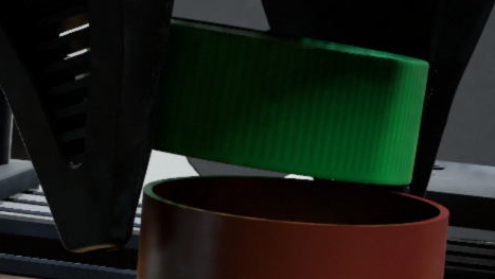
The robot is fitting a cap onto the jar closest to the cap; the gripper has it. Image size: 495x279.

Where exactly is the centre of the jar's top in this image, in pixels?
x=295, y=199

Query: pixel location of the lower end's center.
x=241, y=154

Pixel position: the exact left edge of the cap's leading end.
x=73, y=125

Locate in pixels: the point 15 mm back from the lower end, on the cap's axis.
x=253, y=79

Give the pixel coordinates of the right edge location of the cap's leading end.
x=410, y=182

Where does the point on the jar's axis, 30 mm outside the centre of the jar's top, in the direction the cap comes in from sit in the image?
x=308, y=44

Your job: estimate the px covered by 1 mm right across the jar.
5.2

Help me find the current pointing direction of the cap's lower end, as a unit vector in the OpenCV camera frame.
[-0.16, 0.98, 0.10]

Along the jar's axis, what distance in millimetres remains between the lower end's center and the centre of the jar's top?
6 mm

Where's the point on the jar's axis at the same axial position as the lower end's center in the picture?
x=298, y=169

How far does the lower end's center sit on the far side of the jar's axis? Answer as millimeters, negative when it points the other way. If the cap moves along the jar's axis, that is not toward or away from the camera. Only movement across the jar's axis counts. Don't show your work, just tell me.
+15

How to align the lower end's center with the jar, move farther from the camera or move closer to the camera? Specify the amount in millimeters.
15 mm closer

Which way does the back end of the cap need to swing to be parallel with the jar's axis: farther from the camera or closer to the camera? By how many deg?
3.6 degrees closer

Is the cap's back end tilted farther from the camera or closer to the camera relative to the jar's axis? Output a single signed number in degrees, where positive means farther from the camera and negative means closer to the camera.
+3.6
